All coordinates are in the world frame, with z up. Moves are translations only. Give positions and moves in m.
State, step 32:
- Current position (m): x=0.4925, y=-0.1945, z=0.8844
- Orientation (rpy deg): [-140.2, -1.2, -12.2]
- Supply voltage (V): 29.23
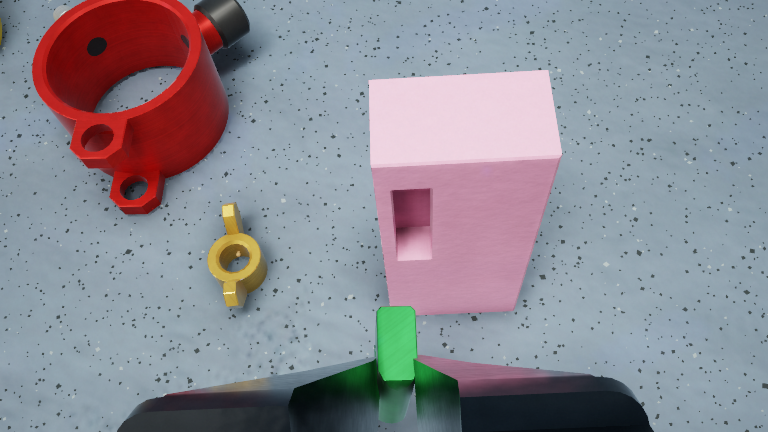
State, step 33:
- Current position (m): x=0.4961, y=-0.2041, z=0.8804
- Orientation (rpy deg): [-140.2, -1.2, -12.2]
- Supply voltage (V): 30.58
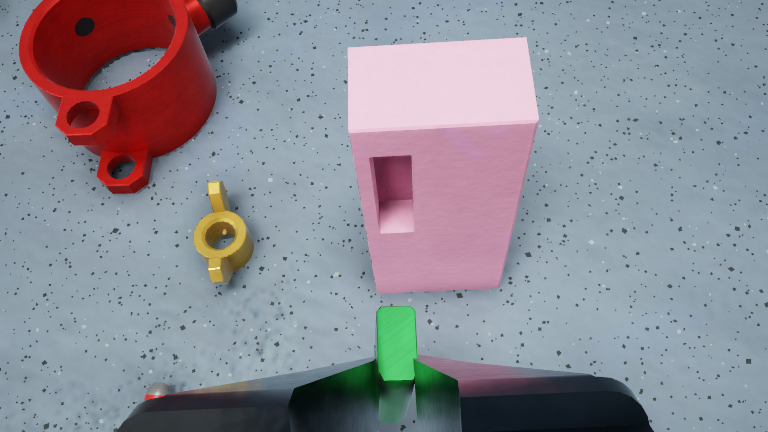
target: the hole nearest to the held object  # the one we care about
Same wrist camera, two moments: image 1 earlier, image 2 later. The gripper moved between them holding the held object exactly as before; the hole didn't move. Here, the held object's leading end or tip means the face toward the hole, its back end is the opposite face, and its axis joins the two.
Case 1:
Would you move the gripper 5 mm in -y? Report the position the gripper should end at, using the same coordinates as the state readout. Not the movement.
x=0.4961, y=-0.2091, z=0.8804
